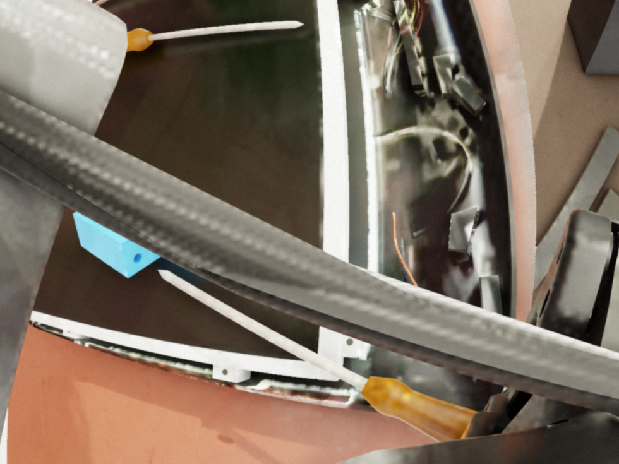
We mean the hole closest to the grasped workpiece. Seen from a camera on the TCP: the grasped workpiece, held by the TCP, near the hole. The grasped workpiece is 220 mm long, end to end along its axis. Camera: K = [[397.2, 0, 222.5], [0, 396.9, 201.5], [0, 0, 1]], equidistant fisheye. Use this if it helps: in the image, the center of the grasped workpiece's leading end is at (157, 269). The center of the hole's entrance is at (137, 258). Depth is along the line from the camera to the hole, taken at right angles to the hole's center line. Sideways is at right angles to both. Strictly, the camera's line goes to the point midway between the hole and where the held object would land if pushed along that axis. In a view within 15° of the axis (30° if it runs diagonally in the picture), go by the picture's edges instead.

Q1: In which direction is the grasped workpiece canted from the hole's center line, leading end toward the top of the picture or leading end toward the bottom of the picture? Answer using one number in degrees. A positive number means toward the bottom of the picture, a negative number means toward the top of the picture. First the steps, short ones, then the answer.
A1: Leading end at (157, 269)
50 mm back along its center line: (231, 313)
If it were straight, that would be at (232, 312)
The difference has a component of 1.6 px toward the bottom of the picture
At about 2.18 px/mm, that's 1.6 / 2.18 = 0.7 mm
Its back end leans asin(0.7 / 50) = 1° that way, so its leading end points toward the top of the picture
=> -1
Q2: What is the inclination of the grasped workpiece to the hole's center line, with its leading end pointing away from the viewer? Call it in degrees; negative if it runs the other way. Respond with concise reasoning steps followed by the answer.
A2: Leading end at (157, 269)
50 mm back along its center line: (231, 313)
If it were straight, that would be at (232, 312)
The difference has a component of 0.9 px toward the viewer
At about 0.95 px/mm, that's 0.9 / 0.95 = 0.9 mm
Its back end leans asin(0.9 / 50) = 1° that way, so its leading end points away from the viewer
=> 1
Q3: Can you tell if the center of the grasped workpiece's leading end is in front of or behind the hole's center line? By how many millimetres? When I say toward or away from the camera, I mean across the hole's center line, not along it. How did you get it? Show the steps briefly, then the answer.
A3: Leading end at (157, 269), hole at (137, 258)
Gap along the axis ≈ 9.7 mm
Pushed straight in, it lands at (145, 262)
Its miss has a component of 8.3 px away from the viewer
Scale that way ≈ 1.23 px/mm
Offset = 8.3 / 1.23 = 6.7 mm
=> 6.7 mm behind
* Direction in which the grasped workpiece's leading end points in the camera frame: [-0.76, -0.30, 0.57]
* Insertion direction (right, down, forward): [-0.77, -0.30, 0.56]
